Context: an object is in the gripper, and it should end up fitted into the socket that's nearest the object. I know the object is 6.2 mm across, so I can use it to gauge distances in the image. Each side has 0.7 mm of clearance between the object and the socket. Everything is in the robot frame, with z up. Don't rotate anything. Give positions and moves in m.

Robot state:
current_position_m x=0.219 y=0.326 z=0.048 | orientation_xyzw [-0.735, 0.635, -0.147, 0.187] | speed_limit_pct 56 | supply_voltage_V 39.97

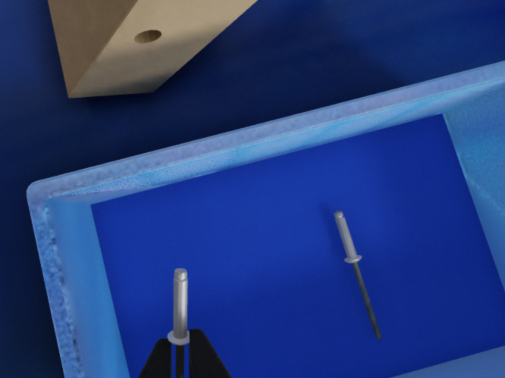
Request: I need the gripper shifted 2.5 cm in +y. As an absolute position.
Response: x=0.219 y=0.351 z=0.048
